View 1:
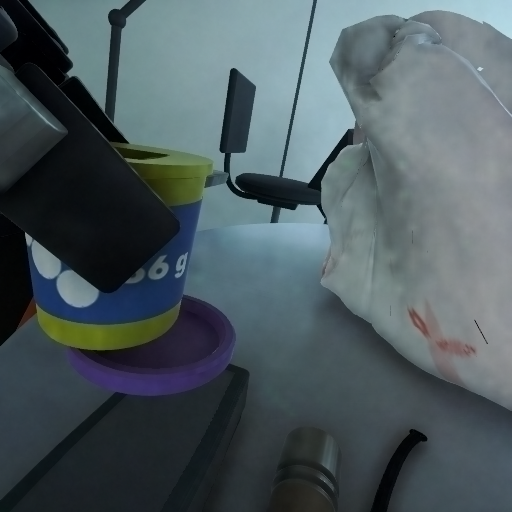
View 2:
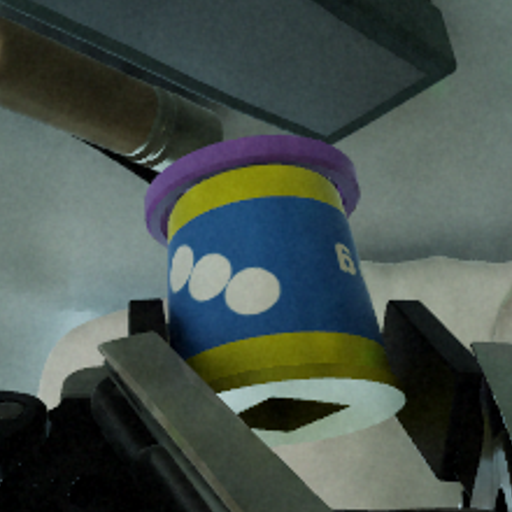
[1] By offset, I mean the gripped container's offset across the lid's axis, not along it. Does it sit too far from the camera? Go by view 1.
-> No.

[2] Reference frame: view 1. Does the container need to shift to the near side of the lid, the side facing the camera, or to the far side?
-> far

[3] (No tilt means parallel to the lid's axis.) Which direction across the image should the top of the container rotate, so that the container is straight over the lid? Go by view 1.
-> Right

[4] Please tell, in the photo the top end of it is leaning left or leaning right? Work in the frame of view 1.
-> left

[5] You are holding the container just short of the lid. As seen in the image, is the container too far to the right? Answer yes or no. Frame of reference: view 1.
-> No

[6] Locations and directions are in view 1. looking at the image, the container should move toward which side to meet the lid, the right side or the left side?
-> the right side

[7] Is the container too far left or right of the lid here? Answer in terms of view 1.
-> left
